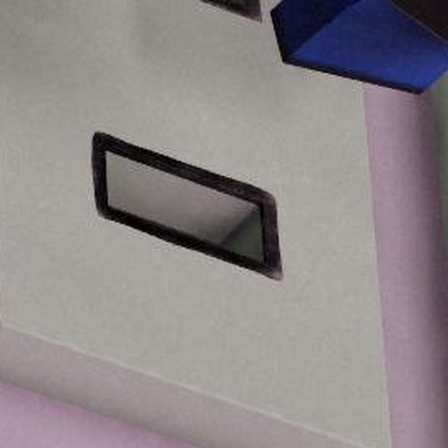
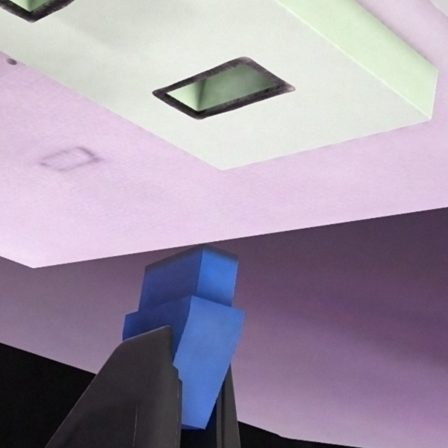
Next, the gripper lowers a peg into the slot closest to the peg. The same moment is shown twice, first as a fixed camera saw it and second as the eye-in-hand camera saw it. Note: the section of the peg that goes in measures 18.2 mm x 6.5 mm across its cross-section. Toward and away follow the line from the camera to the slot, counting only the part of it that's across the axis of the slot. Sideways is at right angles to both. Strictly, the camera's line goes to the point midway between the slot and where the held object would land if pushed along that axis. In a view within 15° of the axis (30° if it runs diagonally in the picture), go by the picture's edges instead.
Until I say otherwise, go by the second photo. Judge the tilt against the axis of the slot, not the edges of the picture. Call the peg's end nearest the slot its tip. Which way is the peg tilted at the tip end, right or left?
Left
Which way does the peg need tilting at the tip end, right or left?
Right
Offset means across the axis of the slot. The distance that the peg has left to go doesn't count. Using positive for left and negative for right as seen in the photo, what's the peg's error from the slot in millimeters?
-0.6 mm
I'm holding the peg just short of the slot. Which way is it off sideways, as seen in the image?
Right.
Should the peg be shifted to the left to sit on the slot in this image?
Yes
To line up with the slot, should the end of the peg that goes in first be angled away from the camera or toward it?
toward
